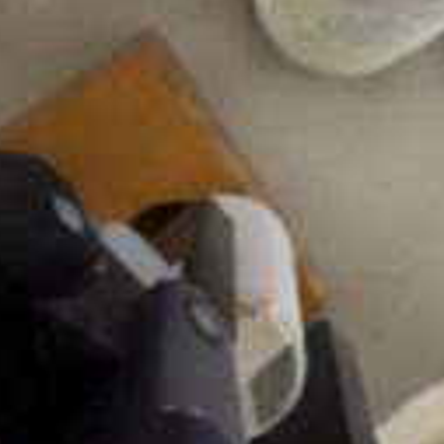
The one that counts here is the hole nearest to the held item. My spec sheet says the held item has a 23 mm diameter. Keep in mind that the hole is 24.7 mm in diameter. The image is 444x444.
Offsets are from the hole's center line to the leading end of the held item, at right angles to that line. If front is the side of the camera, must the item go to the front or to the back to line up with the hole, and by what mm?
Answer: To the back, 5.1 mm.
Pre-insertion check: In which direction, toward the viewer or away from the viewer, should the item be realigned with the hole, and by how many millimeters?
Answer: Away from the viewer, 5.1 mm
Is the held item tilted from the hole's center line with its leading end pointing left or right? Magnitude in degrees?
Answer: Right, 1.6°
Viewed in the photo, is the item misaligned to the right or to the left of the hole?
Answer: Right
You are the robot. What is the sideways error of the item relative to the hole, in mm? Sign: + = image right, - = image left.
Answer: +8.9 mm
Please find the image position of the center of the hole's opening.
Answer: [178, 265]
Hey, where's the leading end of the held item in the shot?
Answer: [227, 257]
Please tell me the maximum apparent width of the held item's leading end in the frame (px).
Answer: 130 px
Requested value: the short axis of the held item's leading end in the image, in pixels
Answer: 125 px
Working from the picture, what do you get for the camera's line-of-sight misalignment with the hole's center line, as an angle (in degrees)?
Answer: 24.3°
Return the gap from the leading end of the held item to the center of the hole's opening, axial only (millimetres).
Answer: 8.2 mm
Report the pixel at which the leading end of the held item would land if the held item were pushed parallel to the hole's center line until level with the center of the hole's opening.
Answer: [226, 239]
